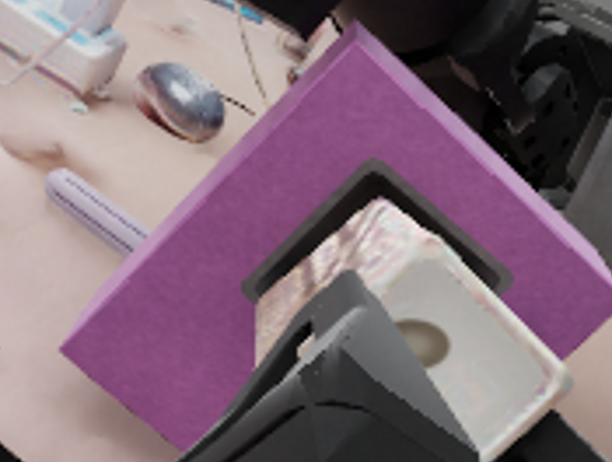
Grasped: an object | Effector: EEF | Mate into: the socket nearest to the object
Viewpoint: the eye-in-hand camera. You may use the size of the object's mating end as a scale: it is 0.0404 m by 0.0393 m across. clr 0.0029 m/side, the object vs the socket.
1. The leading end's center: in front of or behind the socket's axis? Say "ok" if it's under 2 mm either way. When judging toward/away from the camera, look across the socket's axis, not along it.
in front
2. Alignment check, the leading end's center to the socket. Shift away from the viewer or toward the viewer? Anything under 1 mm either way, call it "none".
away
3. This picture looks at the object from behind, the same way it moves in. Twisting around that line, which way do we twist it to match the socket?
Counterclockwise.
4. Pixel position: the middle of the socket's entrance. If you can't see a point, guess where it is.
(377, 285)
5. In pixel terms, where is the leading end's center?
(371, 304)
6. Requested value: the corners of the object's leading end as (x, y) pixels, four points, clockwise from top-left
(253, 301), (383, 188), (484, 303), (361, 409)
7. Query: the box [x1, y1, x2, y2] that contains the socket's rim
[250, 163, 504, 393]
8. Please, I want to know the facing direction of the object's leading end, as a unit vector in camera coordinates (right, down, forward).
[-0.18, -0.08, 0.98]
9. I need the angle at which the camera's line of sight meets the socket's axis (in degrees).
24
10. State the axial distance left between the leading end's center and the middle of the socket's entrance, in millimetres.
26.3
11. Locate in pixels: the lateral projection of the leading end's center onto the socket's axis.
(380, 332)
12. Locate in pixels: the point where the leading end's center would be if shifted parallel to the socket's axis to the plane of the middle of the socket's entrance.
(370, 259)
